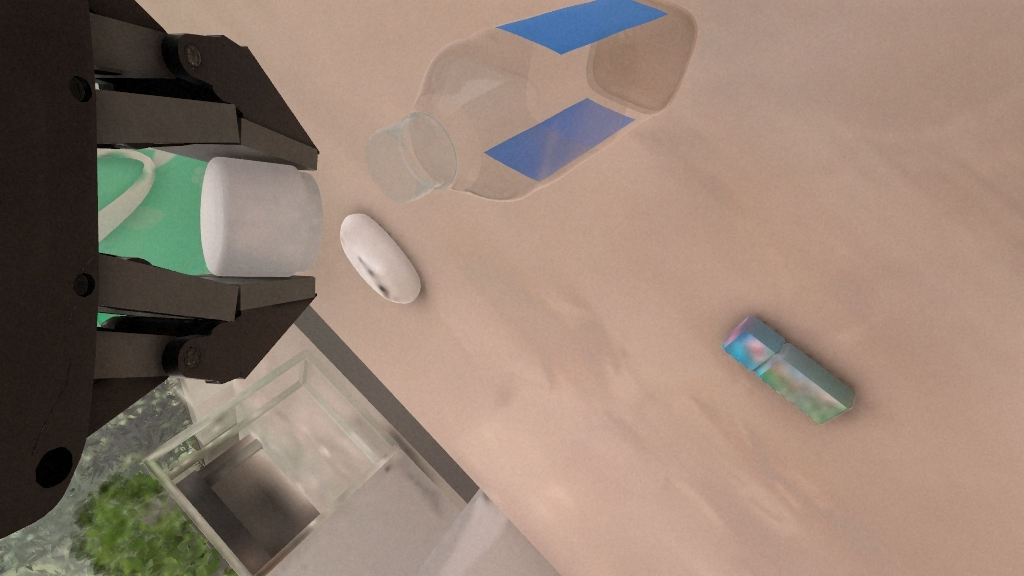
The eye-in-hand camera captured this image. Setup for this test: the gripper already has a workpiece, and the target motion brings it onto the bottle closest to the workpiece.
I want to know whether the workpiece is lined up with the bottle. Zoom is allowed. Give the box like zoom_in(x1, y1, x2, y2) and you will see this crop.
zoom_in(210, 90, 530, 410)
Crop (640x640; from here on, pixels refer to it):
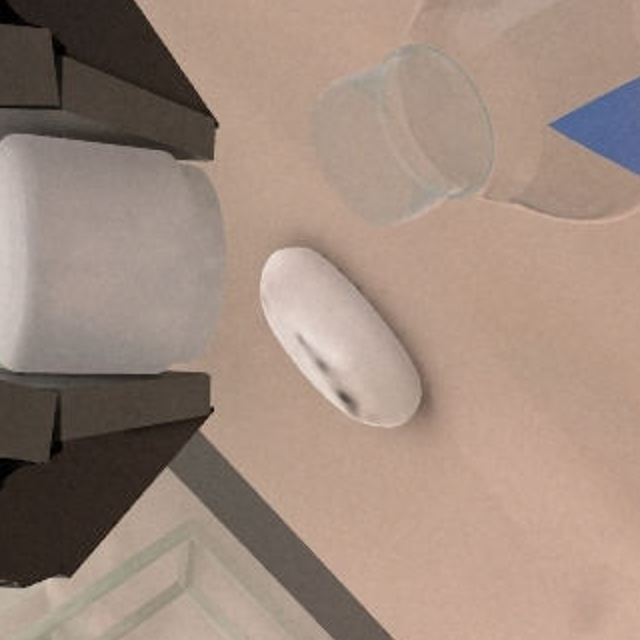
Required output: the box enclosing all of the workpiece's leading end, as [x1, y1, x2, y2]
[158, 165, 227, 363]
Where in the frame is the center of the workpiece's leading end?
(190, 265)
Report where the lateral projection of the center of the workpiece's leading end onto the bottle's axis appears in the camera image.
(166, 247)
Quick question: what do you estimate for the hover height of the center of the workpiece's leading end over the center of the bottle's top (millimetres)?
40.9 mm
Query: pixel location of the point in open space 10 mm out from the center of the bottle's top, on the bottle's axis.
(325, 174)
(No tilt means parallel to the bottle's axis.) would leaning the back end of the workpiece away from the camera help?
no
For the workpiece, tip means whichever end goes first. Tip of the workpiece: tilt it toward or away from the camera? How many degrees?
Away, 4°
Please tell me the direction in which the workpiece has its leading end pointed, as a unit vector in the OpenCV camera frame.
[0.76, -0.01, 0.65]
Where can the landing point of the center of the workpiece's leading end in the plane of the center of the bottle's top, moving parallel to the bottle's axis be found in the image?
(391, 167)
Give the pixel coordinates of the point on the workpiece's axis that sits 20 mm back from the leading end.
(39, 254)
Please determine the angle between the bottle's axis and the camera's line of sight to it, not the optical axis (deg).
54 degrees
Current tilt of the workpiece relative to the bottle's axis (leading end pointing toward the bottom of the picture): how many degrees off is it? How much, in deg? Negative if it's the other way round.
29
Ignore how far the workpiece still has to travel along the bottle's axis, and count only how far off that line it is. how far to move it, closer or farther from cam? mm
farther, 4.0 mm
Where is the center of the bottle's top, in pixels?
(369, 154)
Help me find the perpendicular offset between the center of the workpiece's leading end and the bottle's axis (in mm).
5.4 mm
